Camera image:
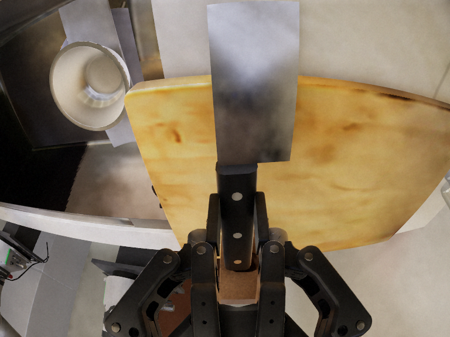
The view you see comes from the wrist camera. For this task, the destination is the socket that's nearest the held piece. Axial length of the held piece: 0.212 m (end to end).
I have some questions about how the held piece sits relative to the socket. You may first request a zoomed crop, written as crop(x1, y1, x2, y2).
crop(180, 190, 280, 290)
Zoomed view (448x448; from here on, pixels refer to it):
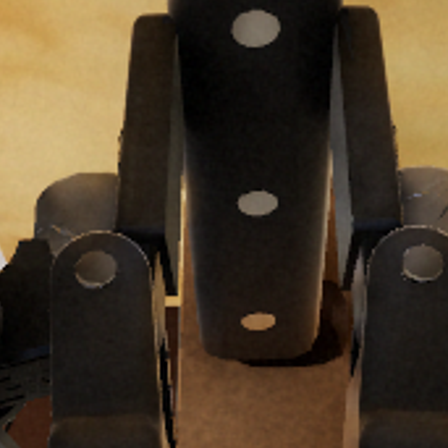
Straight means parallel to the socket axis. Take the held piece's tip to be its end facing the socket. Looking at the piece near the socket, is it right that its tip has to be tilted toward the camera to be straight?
No
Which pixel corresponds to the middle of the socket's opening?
(285, 321)
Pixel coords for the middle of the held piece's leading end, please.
(258, 322)
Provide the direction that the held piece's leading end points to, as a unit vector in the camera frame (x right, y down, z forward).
[0.06, 0.83, 0.56]
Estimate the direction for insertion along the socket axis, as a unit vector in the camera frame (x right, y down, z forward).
[0.06, 0.71, 0.70]
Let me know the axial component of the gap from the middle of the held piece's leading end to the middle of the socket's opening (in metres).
0.0015
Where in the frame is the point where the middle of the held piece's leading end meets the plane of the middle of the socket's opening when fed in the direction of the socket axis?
(258, 324)
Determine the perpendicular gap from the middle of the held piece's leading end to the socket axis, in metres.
0.0062
